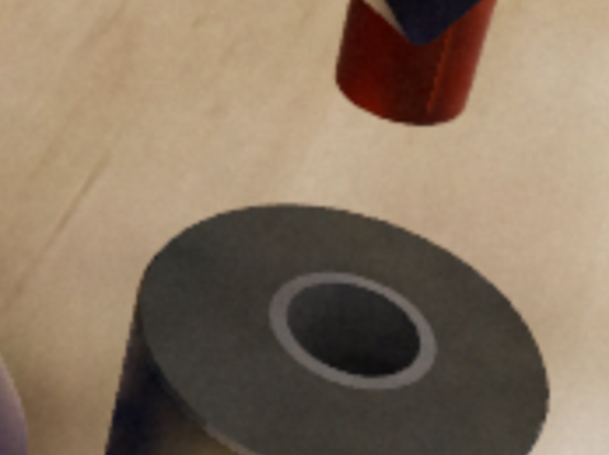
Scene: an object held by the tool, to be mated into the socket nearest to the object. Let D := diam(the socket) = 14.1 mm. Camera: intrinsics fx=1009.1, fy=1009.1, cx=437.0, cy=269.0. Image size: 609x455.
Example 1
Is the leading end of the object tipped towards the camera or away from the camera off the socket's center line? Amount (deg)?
1° away
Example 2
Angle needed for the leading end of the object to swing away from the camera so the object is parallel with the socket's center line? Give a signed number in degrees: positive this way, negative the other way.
-1
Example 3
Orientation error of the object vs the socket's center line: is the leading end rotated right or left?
right
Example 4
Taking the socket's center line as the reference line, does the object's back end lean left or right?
left
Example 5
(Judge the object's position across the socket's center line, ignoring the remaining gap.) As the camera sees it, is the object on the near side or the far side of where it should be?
the far side
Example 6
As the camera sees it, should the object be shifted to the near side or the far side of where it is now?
the near side
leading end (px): (399, 93)
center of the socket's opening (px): (354, 327)
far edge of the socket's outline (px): (367, 288)
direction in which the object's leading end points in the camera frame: [-0.24, 0.78, 0.58]
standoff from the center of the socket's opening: 24.7 mm
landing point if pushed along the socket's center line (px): (328, 300)
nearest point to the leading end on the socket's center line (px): (430, 120)
